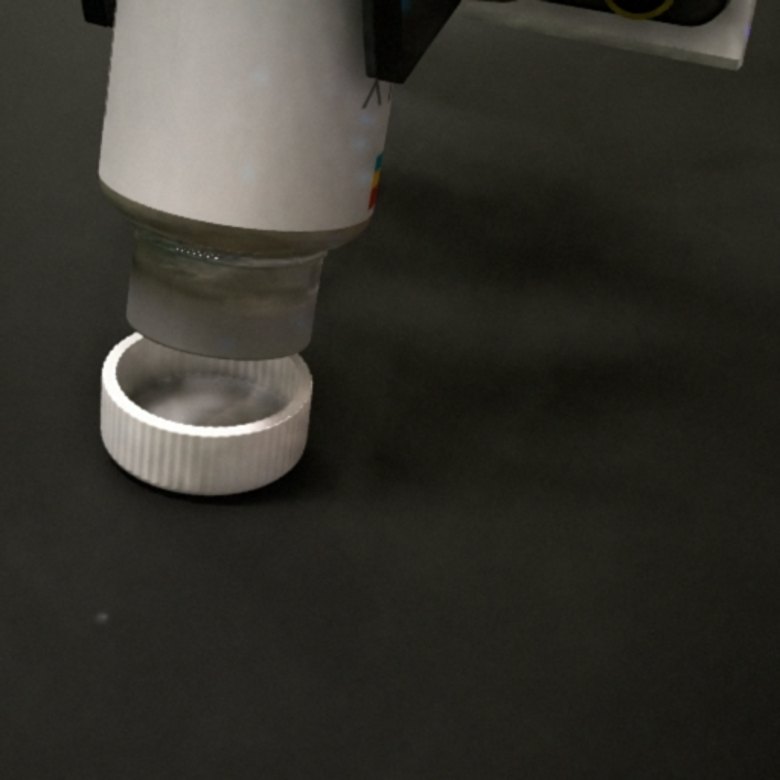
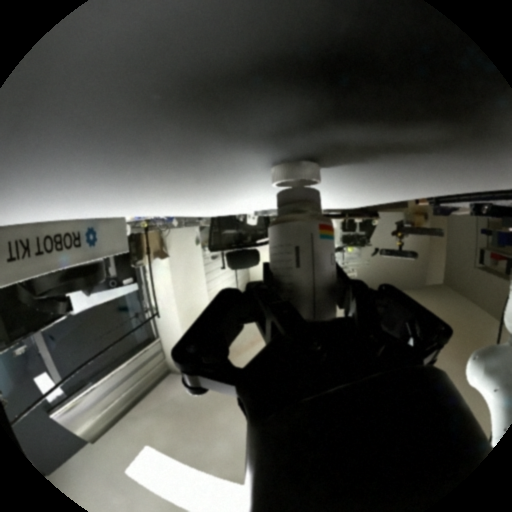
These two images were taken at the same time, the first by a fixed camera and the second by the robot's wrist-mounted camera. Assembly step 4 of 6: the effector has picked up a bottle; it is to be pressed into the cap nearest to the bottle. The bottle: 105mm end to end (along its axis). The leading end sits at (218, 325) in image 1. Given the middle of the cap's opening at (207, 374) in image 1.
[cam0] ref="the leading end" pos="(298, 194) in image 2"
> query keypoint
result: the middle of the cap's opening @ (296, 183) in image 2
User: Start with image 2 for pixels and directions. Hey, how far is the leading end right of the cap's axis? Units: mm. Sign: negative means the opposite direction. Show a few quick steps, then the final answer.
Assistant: Leading end at (298, 194), cap at (296, 183)
Gap along the axis ≈ 9.3 mm
Pushed straight in, it lands at (297, 183)
Its miss has a component of 0.9 px right
Scale that way ≈ 1.24 px/mm
Offset = 0.9 / 1.24 = 0.7 mm
Answer: 0.7
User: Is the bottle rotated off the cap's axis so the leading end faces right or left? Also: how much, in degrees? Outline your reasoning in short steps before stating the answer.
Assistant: Leading end at (298, 194)
50 mm back along its center line: (302, 258)
If it were straight, that would be at (301, 257)
The difference has a component of 0.7 px right
At about 1.27 px/mm, that's 0.7 / 1.27 = 0.6 mm
Its back end leans asin(0.6 / 50) = 1° that way, so its leading end points left
Answer: Left, 1°
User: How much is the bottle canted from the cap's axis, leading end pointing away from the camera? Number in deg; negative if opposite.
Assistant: 13
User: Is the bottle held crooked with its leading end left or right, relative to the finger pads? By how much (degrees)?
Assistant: Left, 2°
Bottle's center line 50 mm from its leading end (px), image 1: (254, 62)
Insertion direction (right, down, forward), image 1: [-0.12, 0.83, 0.55]
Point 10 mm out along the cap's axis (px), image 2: (297, 196)
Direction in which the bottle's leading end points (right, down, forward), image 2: [-0.03, -1.00, 0.06]
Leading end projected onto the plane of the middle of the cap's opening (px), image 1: (216, 367)
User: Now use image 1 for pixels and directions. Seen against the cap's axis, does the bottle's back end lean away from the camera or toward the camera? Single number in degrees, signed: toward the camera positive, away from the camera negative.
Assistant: -12
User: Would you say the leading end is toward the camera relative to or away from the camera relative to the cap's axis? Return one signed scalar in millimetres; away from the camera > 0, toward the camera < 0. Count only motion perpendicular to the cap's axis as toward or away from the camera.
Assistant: 2.7
